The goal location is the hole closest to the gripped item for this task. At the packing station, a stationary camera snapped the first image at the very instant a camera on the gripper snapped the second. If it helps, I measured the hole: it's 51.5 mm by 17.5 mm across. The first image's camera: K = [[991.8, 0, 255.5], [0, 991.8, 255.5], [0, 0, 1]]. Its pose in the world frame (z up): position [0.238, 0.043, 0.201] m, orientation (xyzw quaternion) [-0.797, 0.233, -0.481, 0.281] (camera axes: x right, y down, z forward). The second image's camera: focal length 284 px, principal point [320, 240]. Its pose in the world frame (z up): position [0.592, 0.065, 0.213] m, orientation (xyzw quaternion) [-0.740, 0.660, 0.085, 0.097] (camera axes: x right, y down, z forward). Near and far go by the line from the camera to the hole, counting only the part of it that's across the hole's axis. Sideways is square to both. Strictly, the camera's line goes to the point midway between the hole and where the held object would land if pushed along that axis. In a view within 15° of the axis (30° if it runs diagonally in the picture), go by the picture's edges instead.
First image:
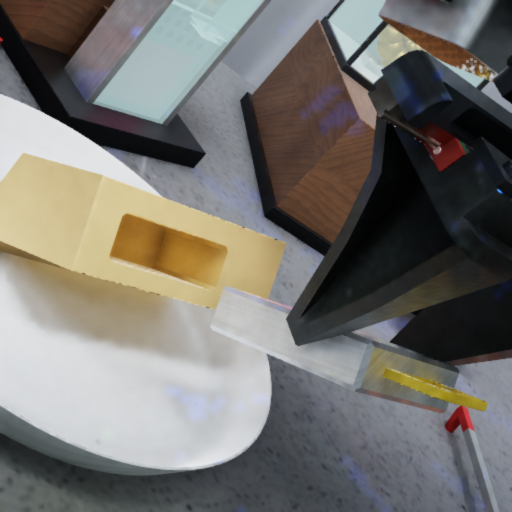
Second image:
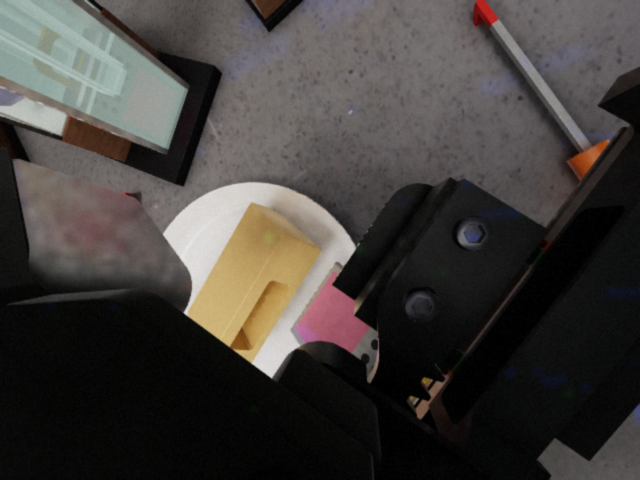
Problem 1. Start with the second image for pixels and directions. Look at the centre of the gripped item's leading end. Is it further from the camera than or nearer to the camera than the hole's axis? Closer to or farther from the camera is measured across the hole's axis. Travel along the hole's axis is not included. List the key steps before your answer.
The second image: leading end at [319, 298], hole at [260, 316]
The first image: leading end at [262, 320], hole at [171, 253]
Let g be the gap along the axis, d the offset away from the second image's camera, and s the offset to the right in the second image
s ≈ 34.5 mm
In the second image it looks 10.2 mm out along the axis: 0.73 g + 0.68 d - 0.09 s = 10.2
In the first image it looks 39.0 mm out along the axis: 0.65 g - 0.35 d + 0.68 s = 39.0
Solving: g = 21.8 mm, d = -3.9 mm
Final answer: Nearer
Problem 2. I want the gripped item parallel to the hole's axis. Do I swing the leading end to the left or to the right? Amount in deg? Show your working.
Leading end at [319, 298]
30 mm back along its center line: [350, 333]
If it were straight, that would be at [351, 332]
The difference has a component of 0.9 px to the left
At about 1.96 px/mm, that's 0.9 / 1.96 = 0.5 mm
Its rear end leans asin(0.5 / 30) = 1° that way, so its leading end points to the right
Final answer: 1 degree left
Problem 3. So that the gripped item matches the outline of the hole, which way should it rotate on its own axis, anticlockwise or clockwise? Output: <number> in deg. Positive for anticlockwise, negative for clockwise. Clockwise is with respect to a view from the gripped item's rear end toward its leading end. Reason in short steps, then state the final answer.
Across its leading end, its midline runs from [297, 331] to [343, 263]
Matched to the hole, that would run from [297, 332] to [342, 263]
So it's rolled about 1° clockwise
Final answer: 1
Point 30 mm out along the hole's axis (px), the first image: [227, 272]
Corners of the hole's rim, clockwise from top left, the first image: [124, 211], [229, 247], [214, 291], [107, 260]
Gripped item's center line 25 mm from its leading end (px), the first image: [311, 339]
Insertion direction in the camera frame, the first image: [-0.67, -0.22, 0.71]
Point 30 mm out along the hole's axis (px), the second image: [281, 351]
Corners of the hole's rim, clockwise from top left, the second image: [270, 279], [291, 285], [251, 350], [228, 349]
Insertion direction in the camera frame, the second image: [-0.54, -0.43, 0.72]
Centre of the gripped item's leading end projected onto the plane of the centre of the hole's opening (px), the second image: [301, 278]
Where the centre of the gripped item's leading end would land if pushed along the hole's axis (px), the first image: [223, 305]
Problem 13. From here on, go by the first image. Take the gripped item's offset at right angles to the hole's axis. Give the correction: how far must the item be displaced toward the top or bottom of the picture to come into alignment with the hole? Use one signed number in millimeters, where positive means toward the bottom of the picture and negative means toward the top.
-11.2 mm
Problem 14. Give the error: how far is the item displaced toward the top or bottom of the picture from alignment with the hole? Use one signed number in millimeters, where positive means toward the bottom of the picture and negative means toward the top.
+11.2 mm
